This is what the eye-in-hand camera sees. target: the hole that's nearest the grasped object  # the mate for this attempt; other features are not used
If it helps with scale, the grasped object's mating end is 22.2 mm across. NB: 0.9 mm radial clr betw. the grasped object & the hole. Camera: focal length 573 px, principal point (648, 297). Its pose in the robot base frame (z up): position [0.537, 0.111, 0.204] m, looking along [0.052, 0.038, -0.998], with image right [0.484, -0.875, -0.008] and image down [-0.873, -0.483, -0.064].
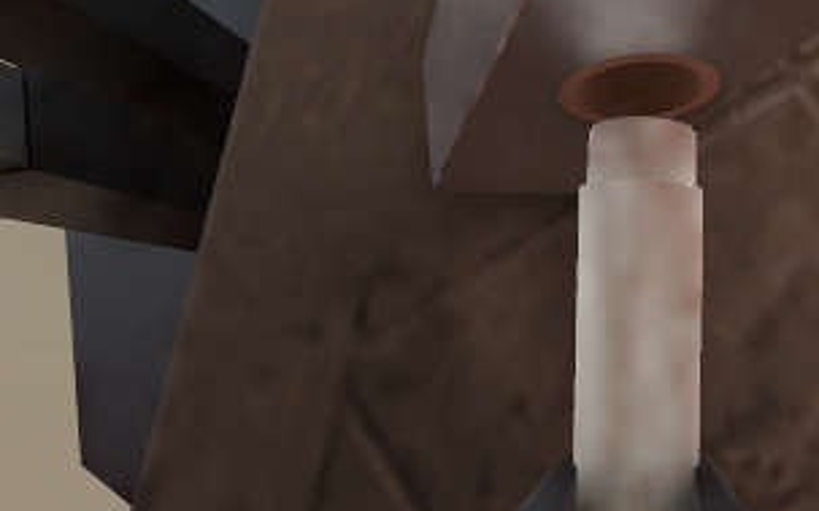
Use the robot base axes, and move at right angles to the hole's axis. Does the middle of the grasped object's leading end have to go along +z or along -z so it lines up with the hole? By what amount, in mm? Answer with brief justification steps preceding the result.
Move right ≈ 0.1 mm, along [0.57, -0.82, 0.02]
Move farther from the camera ≈ 2.9 mm, along [0.01, -0.02, -1.00]
z: 0.1 × 0.02 + 2.9 × -1.0 = -2.9 mm
Answer: 2.9 mm -z
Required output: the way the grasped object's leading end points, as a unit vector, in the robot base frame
[0.88, 0.46, 0.11]
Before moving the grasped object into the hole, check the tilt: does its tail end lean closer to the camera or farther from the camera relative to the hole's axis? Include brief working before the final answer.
If it were straight, the grasped object would be seen about 70° from end-on
It's seen about 77° from end-on
Its tail end leans 77 - 70 = 7° farther from the camera, so its leading end points closer to the camera
Answer: farther
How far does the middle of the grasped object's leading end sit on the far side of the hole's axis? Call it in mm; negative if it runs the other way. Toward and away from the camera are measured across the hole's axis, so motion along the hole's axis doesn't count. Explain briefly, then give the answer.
Leading end at (642, 130), hole at (639, 93)
Gap along the axis ≈ 8.1 mm
Pushed straight in, it lands at (638, 86)
Its miss has a component of 6.8 px closer to the camera
Scale that way ≈ 2.34 px/mm
Offset = 6.8 / 2.34 = 2.9 mm
Answer: -2.9
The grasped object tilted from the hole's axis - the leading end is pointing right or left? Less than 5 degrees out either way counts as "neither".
right
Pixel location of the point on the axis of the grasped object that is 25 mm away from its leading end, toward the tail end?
(639, 270)
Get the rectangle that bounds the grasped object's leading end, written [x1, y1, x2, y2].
[589, 116, 696, 141]
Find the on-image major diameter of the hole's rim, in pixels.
131
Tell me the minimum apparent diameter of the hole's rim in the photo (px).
55
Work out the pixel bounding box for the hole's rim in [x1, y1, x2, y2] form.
[574, 61, 704, 118]
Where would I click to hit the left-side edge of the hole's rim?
(574, 100)
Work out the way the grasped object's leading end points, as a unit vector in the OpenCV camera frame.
[0.02, -1.00, -0.05]
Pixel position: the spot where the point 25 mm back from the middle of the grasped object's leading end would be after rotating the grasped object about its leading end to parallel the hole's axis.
(657, 268)
